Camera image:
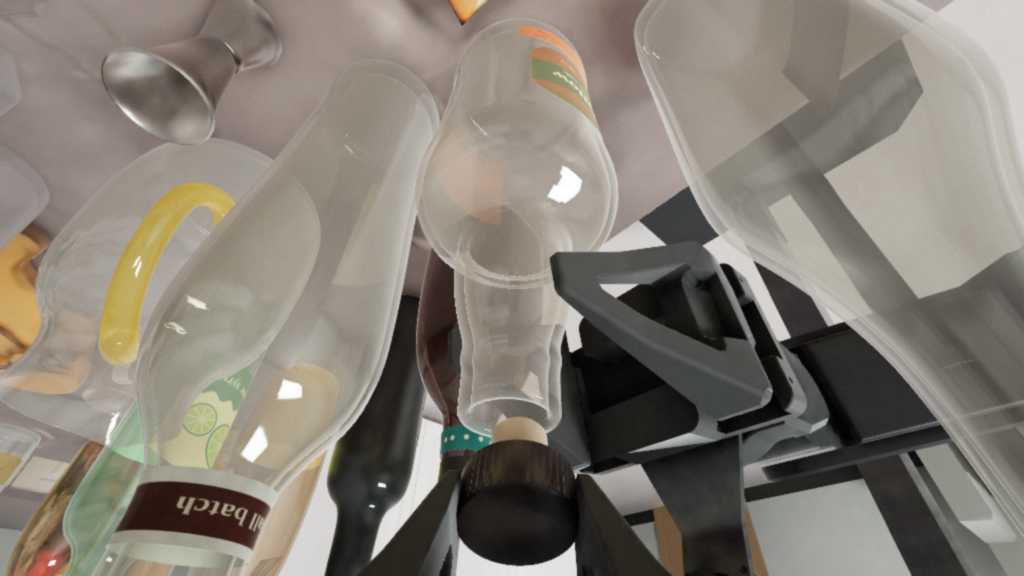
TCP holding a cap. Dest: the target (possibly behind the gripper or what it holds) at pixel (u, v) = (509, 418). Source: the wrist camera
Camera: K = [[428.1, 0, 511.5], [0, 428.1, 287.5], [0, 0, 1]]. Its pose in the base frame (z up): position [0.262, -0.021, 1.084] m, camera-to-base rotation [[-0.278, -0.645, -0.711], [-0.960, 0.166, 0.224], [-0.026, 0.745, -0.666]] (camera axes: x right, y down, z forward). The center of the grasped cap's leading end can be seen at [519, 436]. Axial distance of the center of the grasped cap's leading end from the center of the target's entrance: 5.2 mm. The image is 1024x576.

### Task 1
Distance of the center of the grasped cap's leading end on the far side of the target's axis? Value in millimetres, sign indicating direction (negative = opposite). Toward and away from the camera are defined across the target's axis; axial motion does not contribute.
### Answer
0

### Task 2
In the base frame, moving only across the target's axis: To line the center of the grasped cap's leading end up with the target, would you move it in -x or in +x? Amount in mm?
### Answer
1 mm +x

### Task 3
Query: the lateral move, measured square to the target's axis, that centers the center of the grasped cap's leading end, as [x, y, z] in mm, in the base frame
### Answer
[0.7, 2.9, 0.0]

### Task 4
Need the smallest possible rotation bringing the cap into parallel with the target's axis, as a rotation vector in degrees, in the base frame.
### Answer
[-6, -22, 0]

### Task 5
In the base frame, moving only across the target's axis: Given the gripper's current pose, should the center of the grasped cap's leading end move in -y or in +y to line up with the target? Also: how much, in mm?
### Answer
3 mm +y

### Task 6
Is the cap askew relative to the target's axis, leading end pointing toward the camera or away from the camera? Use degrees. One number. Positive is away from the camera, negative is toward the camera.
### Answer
23

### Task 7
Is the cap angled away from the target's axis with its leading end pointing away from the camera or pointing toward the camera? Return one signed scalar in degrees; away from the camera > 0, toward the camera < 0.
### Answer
23

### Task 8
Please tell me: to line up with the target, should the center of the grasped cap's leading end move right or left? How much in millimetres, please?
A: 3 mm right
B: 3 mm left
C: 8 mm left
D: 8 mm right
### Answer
B

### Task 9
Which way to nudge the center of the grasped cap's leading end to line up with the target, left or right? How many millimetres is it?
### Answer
3 mm left

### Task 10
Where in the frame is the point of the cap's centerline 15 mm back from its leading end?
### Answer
[518, 481]

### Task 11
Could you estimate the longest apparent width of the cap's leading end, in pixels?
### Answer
55

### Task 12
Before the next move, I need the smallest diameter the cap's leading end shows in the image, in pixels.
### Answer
42

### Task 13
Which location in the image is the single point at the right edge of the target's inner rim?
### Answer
[549, 419]

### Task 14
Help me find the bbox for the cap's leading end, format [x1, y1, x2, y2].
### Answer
[491, 414, 546, 456]

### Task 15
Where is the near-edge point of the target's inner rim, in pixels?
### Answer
[509, 399]

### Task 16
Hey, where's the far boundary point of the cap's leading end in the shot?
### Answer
[518, 456]

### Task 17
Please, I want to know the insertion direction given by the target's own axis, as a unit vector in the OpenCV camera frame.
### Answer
[0.03, -0.75, 0.67]

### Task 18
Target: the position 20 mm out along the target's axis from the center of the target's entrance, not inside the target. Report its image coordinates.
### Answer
[506, 492]

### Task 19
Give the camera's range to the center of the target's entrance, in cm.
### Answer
12.8 cm

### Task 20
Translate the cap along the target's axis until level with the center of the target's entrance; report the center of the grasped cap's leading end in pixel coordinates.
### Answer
[519, 418]

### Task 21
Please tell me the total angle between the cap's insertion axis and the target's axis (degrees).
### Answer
23
